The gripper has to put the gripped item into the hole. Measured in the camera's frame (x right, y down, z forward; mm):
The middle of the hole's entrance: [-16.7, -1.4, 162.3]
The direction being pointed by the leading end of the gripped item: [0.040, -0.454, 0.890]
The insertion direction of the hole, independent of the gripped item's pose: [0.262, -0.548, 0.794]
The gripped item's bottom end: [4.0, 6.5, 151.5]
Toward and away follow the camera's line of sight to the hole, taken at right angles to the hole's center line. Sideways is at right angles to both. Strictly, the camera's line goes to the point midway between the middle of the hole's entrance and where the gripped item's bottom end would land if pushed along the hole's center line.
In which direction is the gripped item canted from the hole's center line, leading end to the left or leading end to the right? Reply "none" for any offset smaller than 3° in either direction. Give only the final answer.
left
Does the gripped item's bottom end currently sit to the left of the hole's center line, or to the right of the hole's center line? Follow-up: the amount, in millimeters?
right, 22 mm
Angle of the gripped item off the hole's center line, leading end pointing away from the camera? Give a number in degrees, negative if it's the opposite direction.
12.2
